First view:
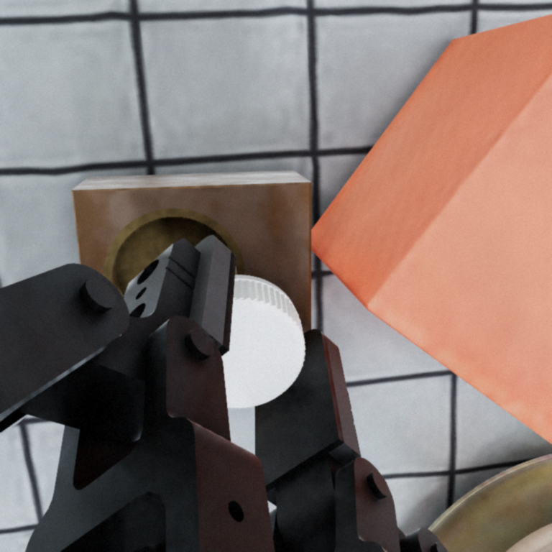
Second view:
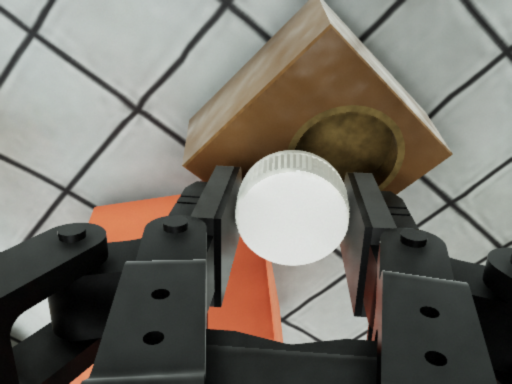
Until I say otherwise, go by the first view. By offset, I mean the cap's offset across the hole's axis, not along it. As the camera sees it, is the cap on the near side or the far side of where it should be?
the far side
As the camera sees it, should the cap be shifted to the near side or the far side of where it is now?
the near side
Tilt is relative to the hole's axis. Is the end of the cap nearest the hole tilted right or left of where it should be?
right
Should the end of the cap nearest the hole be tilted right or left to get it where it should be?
left
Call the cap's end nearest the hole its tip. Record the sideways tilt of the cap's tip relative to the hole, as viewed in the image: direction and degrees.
Right, 3°
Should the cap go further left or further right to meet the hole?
left
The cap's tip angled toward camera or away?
toward
